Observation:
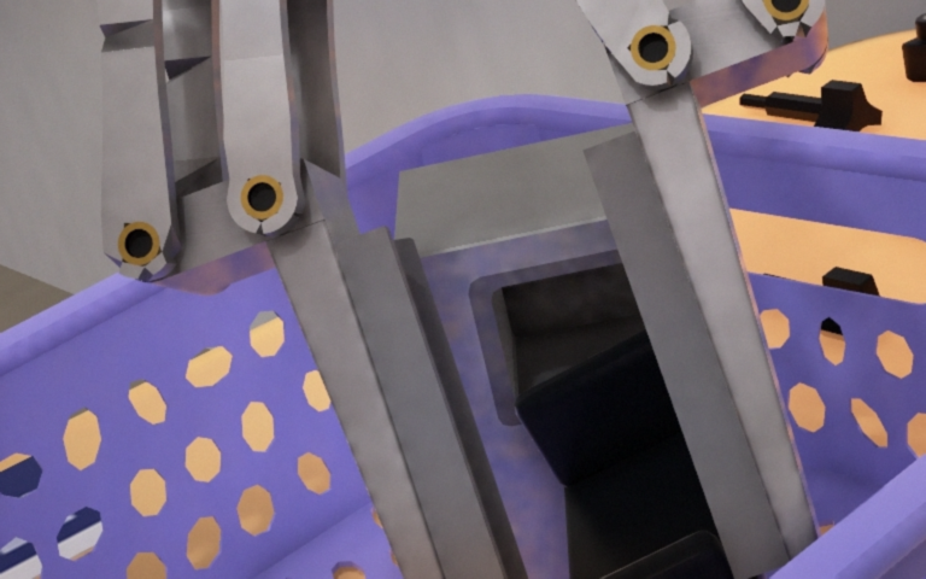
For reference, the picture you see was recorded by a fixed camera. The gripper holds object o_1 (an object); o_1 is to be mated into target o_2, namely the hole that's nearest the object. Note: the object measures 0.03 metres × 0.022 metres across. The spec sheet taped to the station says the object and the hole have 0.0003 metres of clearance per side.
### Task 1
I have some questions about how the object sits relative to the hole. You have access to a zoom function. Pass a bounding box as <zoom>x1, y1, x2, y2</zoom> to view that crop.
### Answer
<zoom>380, 109, 850, 579</zoom>
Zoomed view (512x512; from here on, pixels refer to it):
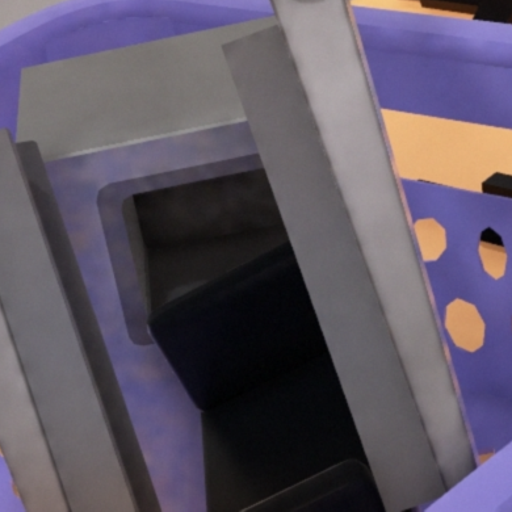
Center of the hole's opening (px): (233, 244)
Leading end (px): (263, 323)
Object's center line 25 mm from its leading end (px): (272, 400)
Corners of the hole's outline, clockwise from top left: (118, 197), (320, 156), (347, 290), (149, 329)
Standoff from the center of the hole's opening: 1 mm
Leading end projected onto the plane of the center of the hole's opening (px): (262, 319)
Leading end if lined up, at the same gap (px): (234, 248)

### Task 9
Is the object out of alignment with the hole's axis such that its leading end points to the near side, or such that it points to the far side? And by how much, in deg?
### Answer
1° to the far side

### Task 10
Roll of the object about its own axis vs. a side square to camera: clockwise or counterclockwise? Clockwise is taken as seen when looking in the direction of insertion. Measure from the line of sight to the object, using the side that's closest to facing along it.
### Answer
Counterclockwise

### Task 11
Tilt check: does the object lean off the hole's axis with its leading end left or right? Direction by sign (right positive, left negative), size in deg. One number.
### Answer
1

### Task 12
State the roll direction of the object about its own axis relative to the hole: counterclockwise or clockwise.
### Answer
Counterclockwise

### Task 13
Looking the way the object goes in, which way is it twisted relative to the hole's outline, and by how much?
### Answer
Counterclockwise, 17°

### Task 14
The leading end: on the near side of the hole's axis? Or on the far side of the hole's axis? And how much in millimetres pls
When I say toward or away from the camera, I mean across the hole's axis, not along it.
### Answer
13 mm to the far side

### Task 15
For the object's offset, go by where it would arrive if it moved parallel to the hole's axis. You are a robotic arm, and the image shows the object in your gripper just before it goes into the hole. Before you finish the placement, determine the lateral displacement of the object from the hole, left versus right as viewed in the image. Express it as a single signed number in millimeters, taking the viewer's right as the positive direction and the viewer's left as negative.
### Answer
+3 mm

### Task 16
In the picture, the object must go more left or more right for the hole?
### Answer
More left
